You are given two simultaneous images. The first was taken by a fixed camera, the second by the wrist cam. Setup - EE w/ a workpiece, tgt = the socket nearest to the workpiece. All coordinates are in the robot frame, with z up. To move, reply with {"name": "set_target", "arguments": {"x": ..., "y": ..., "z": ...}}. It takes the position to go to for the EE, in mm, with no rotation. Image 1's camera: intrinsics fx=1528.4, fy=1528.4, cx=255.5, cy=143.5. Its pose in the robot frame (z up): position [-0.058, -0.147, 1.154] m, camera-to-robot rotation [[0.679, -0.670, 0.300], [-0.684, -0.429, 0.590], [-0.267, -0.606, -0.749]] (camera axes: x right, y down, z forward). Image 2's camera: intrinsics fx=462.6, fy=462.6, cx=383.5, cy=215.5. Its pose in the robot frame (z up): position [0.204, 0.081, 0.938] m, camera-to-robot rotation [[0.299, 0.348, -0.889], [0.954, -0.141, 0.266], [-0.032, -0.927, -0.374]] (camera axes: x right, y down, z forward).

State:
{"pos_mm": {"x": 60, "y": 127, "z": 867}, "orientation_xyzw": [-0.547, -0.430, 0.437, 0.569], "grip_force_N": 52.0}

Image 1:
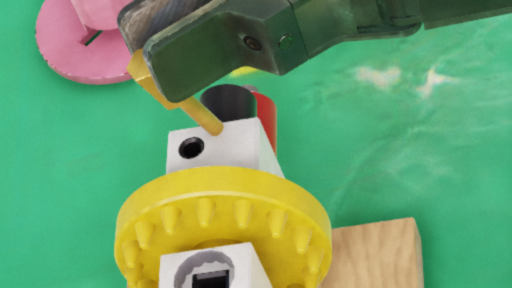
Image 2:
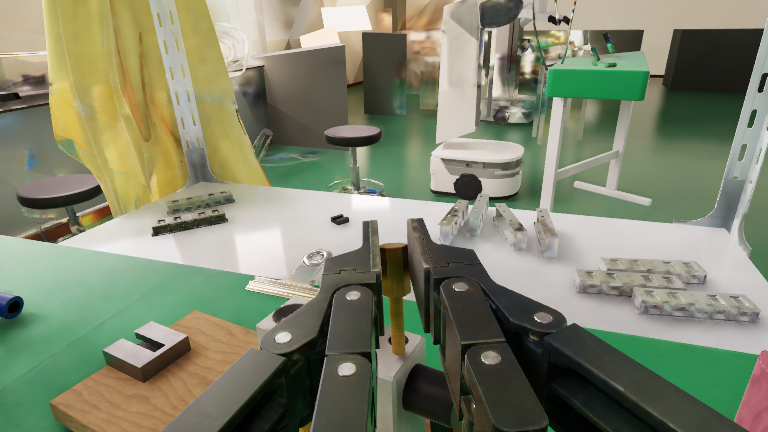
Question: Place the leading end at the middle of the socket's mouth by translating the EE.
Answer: {"name": "set_target", "arguments": {"x": 51, "y": 130, "z": 866}}
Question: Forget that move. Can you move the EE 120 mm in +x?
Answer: {"name": "set_target", "arguments": {"x": 180, "y": 127, "z": 867}}
